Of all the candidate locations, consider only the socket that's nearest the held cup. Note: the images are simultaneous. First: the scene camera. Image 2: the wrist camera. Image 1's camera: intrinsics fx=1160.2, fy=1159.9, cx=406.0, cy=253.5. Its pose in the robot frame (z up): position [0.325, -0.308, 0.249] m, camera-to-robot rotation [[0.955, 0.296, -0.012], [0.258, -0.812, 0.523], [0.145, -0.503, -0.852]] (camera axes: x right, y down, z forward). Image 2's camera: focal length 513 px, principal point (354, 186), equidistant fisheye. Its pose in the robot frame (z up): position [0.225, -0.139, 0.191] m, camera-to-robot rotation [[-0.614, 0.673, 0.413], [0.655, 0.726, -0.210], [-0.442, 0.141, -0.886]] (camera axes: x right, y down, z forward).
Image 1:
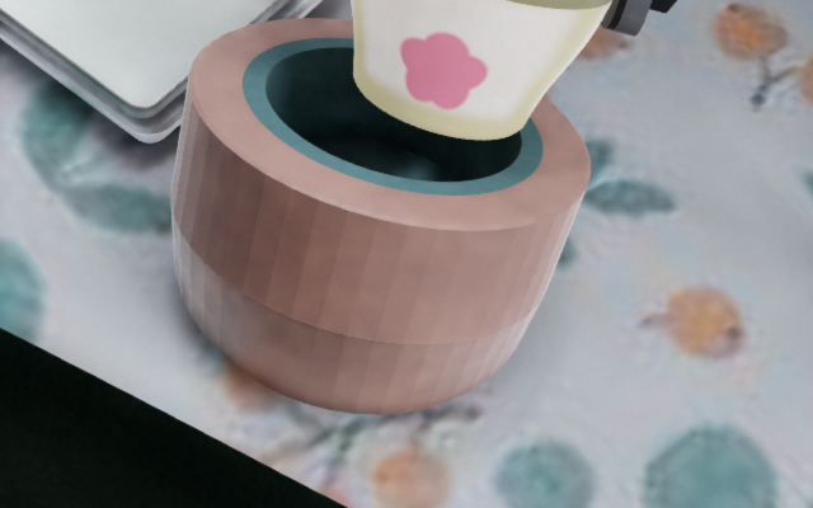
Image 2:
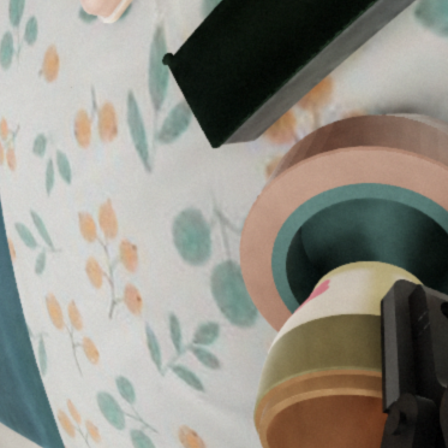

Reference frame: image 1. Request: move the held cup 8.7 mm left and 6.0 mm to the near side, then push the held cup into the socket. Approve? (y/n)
No. Tilt the held cup's back end 3° to the near side, pivoting on its leading end. Then make that move, and slide it straight in.
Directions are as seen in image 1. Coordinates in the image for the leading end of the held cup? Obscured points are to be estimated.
(439, 97)
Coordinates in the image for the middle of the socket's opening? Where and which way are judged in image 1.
(395, 109)
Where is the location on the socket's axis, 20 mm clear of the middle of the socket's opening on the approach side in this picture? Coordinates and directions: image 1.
(417, 27)
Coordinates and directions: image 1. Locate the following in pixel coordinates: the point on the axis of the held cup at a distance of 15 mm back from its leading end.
(458, 35)
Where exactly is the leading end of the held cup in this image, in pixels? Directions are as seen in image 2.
(371, 307)
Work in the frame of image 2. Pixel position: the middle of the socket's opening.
(373, 277)
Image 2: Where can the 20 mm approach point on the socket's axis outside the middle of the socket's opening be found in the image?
(367, 317)
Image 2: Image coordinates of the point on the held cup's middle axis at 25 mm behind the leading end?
(366, 363)
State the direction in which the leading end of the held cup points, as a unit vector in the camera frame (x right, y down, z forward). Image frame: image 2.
[0.09, -0.48, 0.88]
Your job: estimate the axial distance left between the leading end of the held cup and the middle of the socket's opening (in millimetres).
3.0 mm
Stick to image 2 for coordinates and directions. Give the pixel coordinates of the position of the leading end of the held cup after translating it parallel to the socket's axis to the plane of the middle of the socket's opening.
(372, 302)
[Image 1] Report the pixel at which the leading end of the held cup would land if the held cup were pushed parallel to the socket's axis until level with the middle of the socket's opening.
(435, 108)
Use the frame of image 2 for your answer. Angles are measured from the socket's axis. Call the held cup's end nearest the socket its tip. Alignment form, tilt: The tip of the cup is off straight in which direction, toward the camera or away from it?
The tip is off straight by 2° toward the camera.
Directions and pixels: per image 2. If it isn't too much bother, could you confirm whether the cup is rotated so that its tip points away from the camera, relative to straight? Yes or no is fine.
No
